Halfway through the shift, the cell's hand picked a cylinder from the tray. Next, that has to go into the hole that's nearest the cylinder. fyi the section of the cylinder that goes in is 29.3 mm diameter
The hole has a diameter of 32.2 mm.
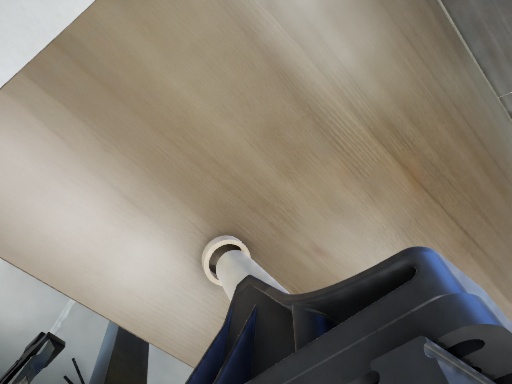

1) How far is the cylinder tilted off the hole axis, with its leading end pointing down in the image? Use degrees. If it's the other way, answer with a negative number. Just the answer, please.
2

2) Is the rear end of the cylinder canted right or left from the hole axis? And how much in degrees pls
Left, 1°
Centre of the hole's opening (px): (228, 262)
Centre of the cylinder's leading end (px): (233, 267)
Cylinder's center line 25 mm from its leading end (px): (241, 278)
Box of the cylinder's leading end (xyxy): [215, 249, 251, 285]
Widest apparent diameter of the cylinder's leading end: 37 px
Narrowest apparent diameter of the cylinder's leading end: 34 px
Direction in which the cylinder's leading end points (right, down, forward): [-0.31, -0.04, 0.95]
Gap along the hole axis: 1.2 cm
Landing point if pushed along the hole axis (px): (230, 262)
